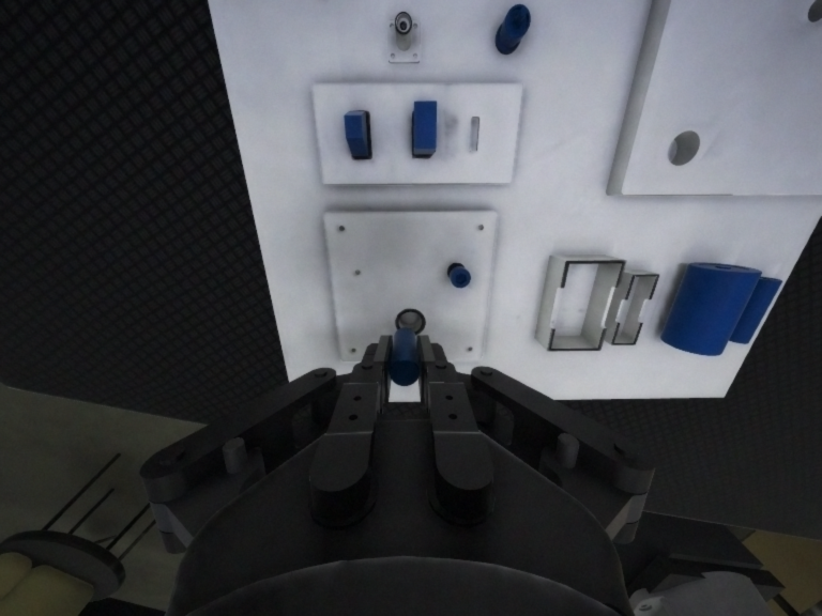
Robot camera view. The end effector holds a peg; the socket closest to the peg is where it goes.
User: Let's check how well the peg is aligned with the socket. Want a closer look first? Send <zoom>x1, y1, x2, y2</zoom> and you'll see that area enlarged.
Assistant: <zoom>360, 290, 470, 400</zoom>
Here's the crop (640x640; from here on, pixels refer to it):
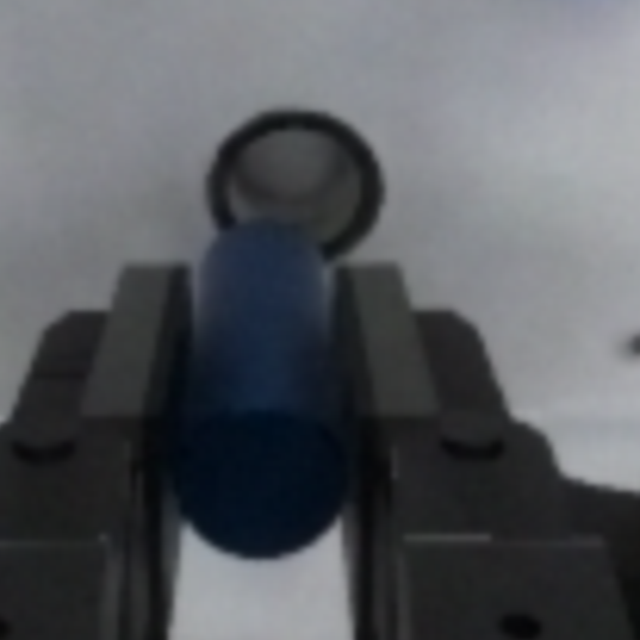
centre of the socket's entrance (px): x=294, y=191
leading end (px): x=262, y=279
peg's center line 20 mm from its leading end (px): x=262, y=348
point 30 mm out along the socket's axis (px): x=297, y=305
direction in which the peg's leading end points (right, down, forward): [-0.02, -0.26, 0.97]
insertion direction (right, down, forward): [-0.01, -0.36, 0.93]
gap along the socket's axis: 14 mm
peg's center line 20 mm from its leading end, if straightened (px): x=260, y=366
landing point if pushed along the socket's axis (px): x=263, y=229

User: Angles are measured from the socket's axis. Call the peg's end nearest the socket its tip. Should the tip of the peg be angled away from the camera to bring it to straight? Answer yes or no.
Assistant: no

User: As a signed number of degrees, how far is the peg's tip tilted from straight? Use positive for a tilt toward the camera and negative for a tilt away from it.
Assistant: -6°

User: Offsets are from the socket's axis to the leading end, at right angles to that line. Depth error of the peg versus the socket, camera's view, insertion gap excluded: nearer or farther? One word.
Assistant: farther

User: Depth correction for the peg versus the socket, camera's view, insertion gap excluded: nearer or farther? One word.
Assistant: nearer
